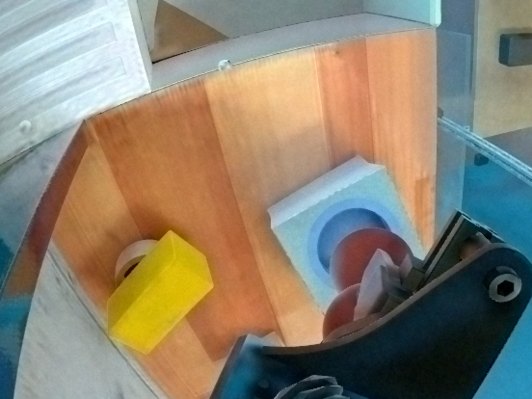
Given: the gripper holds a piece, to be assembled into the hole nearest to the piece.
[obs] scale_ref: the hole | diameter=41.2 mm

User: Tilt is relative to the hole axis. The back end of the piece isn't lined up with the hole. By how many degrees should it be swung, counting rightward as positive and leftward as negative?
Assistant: +15.0°
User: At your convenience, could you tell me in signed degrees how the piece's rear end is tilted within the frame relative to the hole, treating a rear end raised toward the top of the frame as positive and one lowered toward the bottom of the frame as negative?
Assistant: -3.8°
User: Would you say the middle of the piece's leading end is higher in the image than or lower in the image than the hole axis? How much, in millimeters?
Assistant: 1.7 mm lower
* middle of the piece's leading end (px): x=372, y=268
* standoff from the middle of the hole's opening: 34.7 mm
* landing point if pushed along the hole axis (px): x=356, y=249
